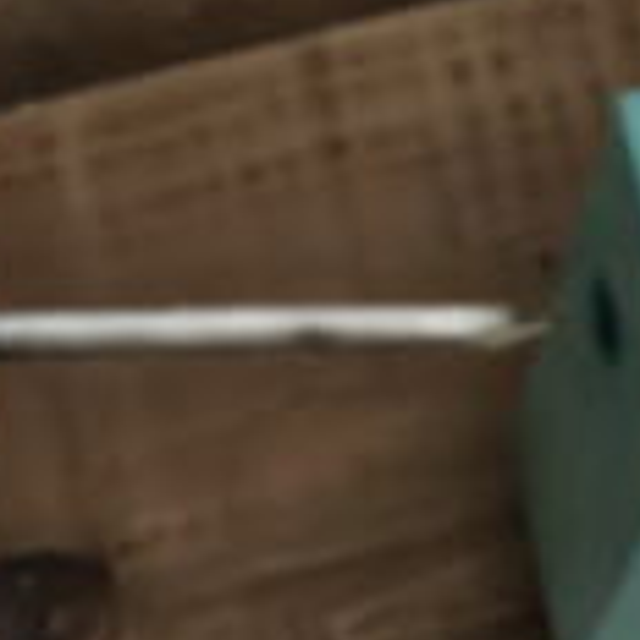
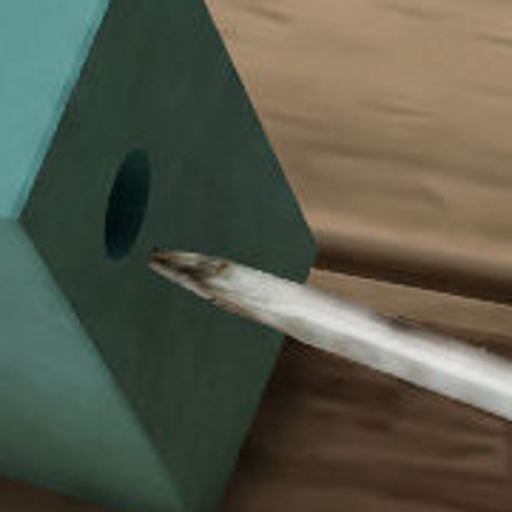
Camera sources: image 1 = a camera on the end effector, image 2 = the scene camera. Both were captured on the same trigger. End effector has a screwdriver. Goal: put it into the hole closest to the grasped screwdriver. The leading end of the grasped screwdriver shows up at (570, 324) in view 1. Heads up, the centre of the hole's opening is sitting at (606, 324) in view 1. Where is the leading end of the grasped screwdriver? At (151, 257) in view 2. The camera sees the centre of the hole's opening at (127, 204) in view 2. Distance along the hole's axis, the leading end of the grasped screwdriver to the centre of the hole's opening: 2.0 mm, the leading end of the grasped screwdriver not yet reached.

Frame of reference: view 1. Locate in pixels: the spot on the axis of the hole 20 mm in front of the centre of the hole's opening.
(379, 353)
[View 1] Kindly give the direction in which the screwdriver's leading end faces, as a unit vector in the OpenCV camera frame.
[0.99, -0.02, 0.16]
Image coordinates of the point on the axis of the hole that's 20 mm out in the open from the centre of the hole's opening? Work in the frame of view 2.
(351, 265)
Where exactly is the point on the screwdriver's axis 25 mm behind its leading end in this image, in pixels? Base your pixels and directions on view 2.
(416, 356)
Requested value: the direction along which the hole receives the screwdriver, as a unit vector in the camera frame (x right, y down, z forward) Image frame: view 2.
[-0.93, -0.23, 0.30]
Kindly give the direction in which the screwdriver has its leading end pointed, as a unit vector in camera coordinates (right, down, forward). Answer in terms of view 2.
[-0.88, -0.30, 0.37]
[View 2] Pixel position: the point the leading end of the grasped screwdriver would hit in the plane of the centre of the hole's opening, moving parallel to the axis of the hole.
(129, 251)
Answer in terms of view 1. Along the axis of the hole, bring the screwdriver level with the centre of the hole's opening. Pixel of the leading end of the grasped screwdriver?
(592, 321)
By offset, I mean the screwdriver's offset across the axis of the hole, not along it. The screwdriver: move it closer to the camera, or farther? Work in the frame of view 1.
Closer
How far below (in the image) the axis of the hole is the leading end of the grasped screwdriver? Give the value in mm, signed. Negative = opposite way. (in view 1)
-0.4
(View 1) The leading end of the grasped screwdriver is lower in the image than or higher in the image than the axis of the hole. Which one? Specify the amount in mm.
higher, 0.4 mm
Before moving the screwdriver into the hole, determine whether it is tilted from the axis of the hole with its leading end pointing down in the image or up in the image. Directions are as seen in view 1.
down
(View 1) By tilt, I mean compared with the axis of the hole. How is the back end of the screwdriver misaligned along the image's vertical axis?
Tilted up
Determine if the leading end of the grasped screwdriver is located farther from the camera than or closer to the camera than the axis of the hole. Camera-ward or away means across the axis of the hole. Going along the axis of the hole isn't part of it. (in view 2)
farther
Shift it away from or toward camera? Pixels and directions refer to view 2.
Toward
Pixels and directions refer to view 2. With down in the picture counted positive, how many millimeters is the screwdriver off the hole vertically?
3.7 mm
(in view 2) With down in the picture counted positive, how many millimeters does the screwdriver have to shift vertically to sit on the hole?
-3.7 mm
